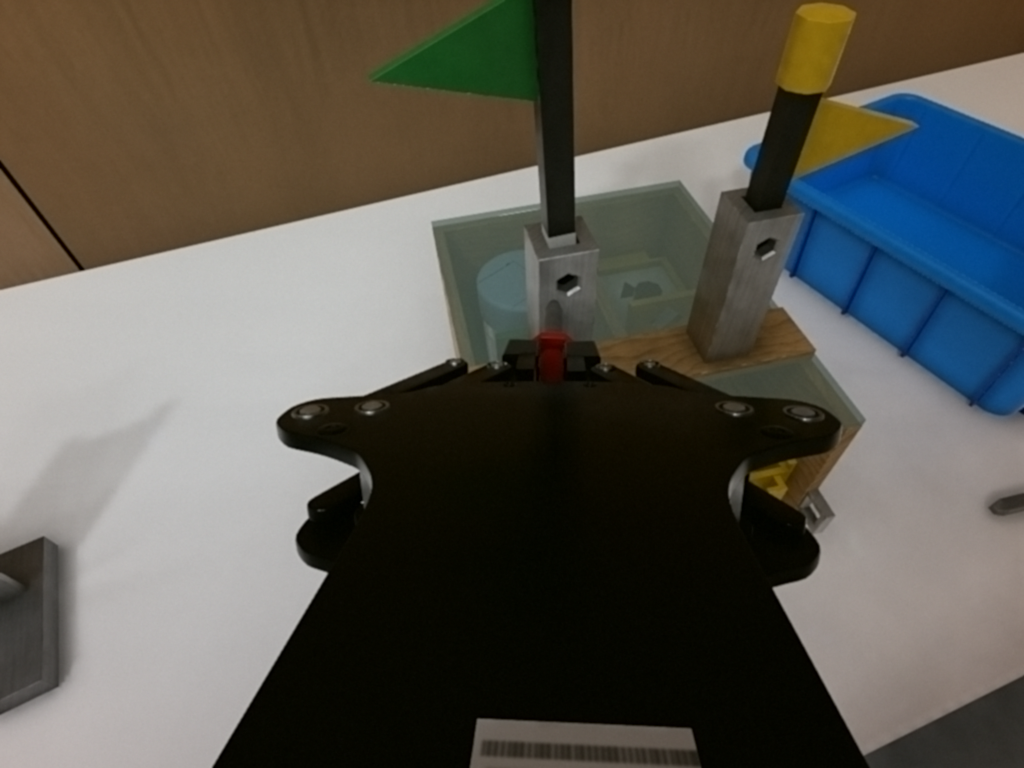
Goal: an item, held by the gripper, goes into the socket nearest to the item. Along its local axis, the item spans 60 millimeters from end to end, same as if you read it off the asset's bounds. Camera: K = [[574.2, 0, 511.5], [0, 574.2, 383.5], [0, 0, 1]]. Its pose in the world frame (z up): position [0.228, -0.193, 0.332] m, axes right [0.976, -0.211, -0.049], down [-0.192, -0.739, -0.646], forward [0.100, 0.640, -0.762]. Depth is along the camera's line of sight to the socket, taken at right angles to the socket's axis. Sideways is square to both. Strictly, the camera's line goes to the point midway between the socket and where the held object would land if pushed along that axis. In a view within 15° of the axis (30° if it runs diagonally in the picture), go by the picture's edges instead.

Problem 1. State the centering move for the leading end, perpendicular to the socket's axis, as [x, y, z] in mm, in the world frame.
[5.8, 0.0, 3.5]
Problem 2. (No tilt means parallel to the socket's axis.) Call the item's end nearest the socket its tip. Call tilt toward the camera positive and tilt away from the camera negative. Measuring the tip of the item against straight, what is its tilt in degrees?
-14°
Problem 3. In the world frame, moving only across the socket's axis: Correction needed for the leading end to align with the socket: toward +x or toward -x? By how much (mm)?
5.8 mm +x
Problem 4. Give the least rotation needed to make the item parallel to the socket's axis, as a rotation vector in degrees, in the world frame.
[9, 0, 16]
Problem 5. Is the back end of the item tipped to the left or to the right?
left
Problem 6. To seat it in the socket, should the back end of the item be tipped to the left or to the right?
right
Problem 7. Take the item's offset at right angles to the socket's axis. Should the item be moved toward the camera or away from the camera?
toward the camera
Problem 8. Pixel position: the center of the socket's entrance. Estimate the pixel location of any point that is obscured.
(568, 284)
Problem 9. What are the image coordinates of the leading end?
(553, 303)
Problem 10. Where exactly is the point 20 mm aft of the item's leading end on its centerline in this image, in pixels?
(552, 339)
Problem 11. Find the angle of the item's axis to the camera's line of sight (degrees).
33
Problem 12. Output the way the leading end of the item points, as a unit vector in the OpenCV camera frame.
[0.07, -0.65, 0.75]
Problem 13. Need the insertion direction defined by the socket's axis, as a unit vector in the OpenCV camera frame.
[-0.21, -0.74, 0.64]
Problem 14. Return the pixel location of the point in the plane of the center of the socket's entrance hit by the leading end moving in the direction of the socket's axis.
(550, 295)
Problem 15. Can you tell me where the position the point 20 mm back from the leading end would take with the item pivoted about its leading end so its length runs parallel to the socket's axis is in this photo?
(570, 345)
